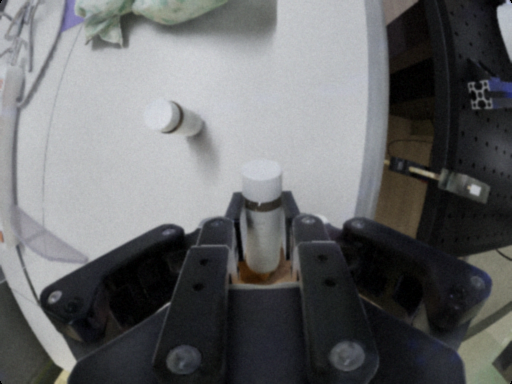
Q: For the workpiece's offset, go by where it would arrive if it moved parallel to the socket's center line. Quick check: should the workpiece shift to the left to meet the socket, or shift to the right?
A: It should shift to the left.
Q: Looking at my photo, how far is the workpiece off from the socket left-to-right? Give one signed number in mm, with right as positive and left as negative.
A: +7 mm
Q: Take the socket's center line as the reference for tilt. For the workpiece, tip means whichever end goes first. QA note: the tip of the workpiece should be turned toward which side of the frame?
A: Left
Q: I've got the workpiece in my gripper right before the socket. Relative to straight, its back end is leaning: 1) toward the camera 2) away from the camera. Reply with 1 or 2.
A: 2
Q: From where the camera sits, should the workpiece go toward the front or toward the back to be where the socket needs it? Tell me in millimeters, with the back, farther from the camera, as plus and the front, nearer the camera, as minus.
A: -4 mm
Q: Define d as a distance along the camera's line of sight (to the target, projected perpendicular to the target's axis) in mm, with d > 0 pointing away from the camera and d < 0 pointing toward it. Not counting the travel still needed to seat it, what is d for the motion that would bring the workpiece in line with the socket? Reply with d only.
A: -4
